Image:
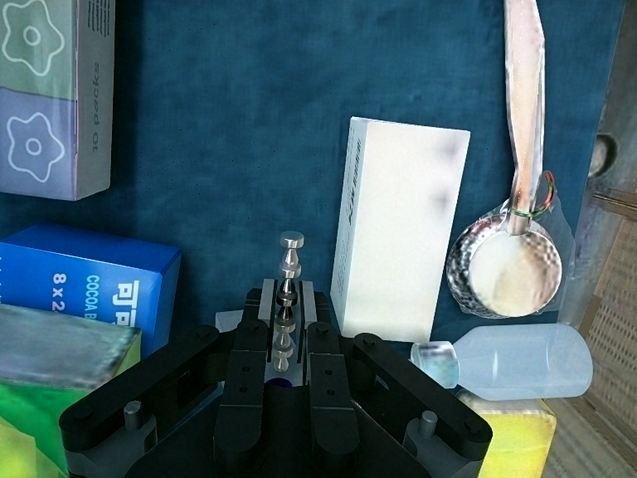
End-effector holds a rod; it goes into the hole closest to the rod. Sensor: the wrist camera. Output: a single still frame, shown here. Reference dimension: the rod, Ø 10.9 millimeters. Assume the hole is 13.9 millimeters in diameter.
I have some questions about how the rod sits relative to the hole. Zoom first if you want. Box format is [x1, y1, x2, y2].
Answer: [220, 280, 350, 410]
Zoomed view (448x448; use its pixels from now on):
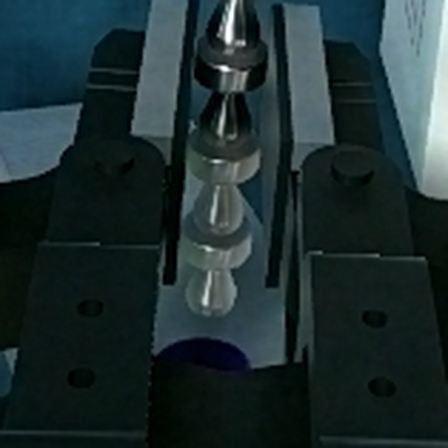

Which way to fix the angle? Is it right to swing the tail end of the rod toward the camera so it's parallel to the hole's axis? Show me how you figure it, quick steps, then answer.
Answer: Leading end at (209, 306)
50 mm back along its center line: (233, 30)
If it were straight, that would be at (229, 8)
The difference has a component of 18.2 px toward the camera
At about 2.69 px/mm, that's 18.2 / 2.69 = 6.8 mm
Its tail end leans asin(6.8 / 50) = 8° that way, so its leading end points away from the camera
Answer: No

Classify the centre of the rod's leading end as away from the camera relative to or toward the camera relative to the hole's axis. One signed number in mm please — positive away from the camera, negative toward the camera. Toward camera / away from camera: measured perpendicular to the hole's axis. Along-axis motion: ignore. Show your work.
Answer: Leading end at (209, 306), hole at (201, 366)
Gap along the axis ≈ 8.4 mm
Pushed straight in, it lands at (206, 352)
Its miss has a component of 14.4 px away from the camera
Scale that way ≈ 3.92 px/mm
Offset = 14.4 / 3.92 = 3.7 mm
Answer: +3.7

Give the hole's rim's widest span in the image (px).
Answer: 90 px

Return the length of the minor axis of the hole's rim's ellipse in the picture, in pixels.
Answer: 55 px

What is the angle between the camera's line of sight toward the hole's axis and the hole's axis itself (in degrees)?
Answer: 54 degrees

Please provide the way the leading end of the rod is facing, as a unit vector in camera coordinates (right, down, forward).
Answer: [-0.10, 0.91, 0.40]
